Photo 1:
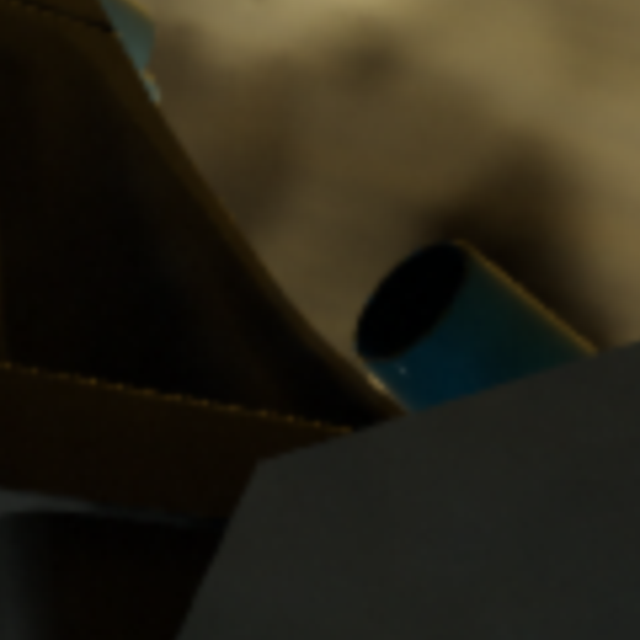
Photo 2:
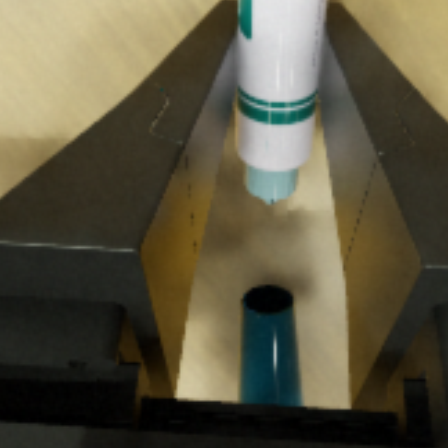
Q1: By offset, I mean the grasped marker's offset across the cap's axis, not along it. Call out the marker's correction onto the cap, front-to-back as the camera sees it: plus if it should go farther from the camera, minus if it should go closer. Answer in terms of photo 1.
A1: +5.7 mm
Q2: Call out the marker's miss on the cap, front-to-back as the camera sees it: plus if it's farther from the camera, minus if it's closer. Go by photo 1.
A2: -5.7 mm
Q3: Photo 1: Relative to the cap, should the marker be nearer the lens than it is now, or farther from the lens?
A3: Farther
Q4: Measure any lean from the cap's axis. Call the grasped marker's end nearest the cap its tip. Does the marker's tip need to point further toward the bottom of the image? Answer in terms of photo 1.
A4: Yes
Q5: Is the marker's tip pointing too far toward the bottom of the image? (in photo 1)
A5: No
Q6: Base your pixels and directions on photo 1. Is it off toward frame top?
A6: No
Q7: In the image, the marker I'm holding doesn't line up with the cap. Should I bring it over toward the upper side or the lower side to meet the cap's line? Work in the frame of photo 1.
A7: upper
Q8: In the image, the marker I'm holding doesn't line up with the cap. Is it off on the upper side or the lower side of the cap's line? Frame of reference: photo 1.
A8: lower
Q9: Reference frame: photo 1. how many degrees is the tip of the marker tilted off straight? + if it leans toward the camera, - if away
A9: -14°
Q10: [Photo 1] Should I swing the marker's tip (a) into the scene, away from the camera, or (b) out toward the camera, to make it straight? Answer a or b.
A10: b
